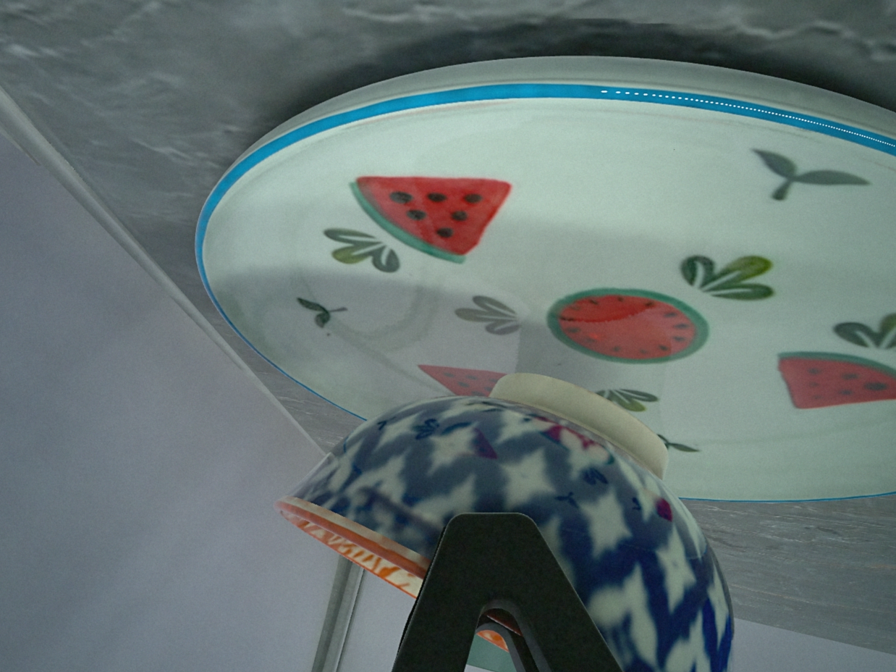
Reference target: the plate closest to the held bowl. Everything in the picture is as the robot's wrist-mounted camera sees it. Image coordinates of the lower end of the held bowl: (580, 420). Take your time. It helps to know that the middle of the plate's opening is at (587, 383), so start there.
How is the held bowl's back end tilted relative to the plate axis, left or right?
left
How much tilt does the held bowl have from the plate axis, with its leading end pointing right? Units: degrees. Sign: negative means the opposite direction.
15
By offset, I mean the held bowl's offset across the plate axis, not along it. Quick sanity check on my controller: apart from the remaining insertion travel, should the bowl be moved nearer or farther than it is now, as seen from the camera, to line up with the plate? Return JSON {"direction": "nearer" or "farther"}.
{"direction": "nearer"}
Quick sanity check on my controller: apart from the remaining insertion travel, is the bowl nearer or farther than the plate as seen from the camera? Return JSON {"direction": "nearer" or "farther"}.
{"direction": "farther"}
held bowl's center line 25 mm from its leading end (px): (541, 503)
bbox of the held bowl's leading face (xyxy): [498, 369, 670, 468]
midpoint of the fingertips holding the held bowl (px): (482, 541)
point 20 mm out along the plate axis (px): (575, 456)
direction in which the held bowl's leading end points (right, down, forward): [0.47, -0.82, 0.33]
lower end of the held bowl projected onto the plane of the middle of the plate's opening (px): (584, 395)
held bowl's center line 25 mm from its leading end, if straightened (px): (565, 512)
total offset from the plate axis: 8.7 mm
